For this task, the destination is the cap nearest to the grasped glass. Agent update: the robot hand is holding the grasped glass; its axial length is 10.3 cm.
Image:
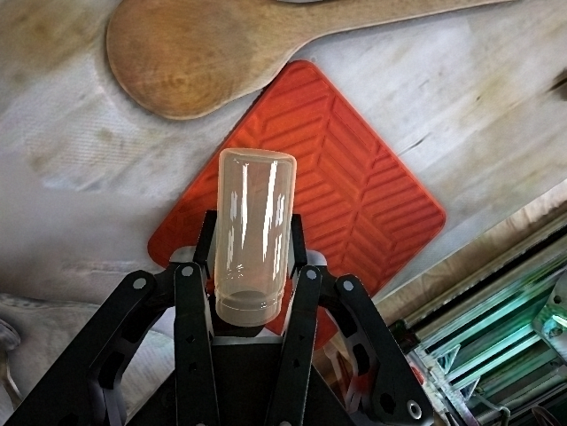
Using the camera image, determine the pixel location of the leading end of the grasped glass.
[249, 305]

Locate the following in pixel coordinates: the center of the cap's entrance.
[234, 305]

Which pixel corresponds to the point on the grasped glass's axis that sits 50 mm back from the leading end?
[253, 235]

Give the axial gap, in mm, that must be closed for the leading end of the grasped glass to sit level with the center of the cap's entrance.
7.4 mm

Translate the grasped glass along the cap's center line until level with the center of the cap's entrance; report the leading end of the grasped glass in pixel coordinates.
[249, 313]

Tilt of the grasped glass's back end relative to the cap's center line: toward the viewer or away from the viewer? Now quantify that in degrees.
Away, 6°

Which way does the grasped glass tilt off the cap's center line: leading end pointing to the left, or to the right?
Left

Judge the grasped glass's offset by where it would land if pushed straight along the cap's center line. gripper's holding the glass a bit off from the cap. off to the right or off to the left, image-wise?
to the right

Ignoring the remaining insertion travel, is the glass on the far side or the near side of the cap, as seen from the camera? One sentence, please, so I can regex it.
It is on the near side.

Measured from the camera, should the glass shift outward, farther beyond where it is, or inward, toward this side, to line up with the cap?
Outward
